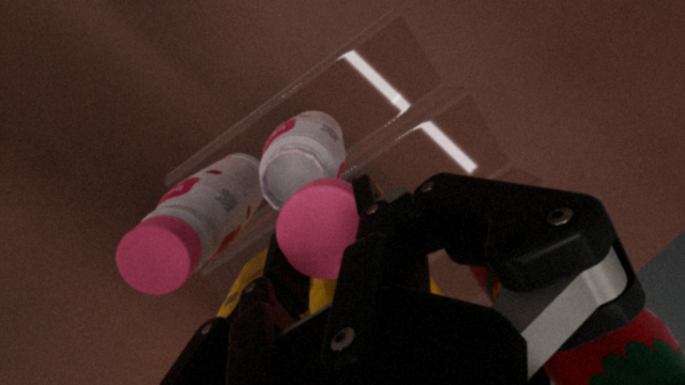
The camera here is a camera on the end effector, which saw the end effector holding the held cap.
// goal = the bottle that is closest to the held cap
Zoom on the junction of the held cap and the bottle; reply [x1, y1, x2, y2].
[190, 80, 430, 320]
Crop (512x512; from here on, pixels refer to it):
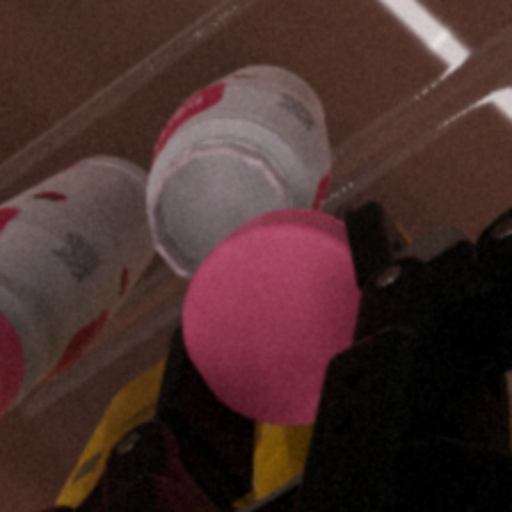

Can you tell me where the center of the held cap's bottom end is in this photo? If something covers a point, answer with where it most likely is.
[296, 303]

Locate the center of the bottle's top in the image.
[219, 219]

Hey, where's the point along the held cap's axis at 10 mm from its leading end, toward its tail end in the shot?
[290, 315]

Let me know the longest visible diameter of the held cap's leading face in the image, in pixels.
193

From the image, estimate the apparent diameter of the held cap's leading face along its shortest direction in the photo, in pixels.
184

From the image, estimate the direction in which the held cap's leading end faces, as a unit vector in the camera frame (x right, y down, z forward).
[0.10, -0.18, 0.98]

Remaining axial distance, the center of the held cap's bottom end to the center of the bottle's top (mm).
Hard to tell when looking along the axis: about 12 to 33 mm. A side view would help.

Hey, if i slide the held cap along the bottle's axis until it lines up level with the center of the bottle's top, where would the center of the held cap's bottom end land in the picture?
[299, 264]

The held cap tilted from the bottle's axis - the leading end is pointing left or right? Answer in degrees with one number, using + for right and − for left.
6

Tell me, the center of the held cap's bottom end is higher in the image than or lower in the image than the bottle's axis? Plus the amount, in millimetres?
11.1 mm lower

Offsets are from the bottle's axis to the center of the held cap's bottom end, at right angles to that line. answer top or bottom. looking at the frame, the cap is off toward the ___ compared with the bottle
bottom

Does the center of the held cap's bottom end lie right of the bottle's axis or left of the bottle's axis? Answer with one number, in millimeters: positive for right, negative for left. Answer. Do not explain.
18.8

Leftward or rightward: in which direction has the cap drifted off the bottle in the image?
Rightward

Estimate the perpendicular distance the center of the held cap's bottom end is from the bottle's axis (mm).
21.9
